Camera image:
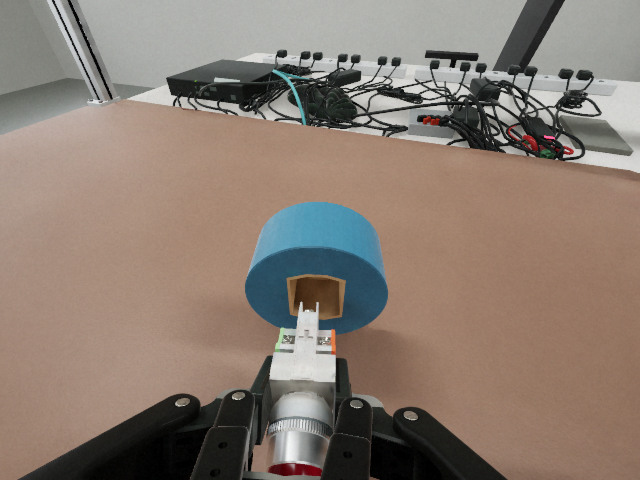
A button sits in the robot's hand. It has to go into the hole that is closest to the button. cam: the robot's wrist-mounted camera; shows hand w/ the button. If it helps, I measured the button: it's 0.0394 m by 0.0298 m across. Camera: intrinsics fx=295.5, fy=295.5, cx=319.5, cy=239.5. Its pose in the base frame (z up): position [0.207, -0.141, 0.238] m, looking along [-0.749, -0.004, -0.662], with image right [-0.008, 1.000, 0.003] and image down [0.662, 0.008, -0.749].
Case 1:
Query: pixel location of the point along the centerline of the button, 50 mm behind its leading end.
(302, 404)
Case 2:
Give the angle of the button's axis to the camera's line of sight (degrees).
51 degrees
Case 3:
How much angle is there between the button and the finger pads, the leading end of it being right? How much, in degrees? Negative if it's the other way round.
-1
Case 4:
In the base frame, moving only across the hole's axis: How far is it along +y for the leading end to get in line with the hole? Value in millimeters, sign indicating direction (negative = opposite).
2.8
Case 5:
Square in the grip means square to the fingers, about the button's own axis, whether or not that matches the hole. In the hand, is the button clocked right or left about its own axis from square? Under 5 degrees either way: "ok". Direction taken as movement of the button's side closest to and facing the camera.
ok
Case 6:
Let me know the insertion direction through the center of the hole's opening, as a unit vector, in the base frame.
[-1.00, 0.04, 0.00]
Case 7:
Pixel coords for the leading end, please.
(309, 319)
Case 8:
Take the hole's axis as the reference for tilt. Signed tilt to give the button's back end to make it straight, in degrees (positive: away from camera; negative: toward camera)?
+6°
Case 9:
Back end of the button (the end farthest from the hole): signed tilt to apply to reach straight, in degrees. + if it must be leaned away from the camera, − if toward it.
6°
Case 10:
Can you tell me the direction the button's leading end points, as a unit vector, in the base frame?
[-0.99, 0.03, -0.10]
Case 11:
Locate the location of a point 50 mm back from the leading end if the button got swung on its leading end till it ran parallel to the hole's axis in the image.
(302, 409)
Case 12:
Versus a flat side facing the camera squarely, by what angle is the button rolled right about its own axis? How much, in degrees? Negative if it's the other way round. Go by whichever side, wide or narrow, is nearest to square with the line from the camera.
-4
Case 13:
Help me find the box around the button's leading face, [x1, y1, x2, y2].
[300, 300, 318, 337]
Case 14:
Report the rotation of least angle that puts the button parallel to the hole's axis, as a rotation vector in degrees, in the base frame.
[0, 6, 0]
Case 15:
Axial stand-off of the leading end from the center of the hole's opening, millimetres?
16.5 mm
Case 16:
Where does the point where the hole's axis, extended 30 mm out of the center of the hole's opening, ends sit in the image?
(313, 340)
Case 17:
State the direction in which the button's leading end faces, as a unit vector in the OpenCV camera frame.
[0.04, -0.58, 0.81]
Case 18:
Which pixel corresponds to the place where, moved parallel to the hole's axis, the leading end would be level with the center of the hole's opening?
(311, 298)
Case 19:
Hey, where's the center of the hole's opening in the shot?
(315, 298)
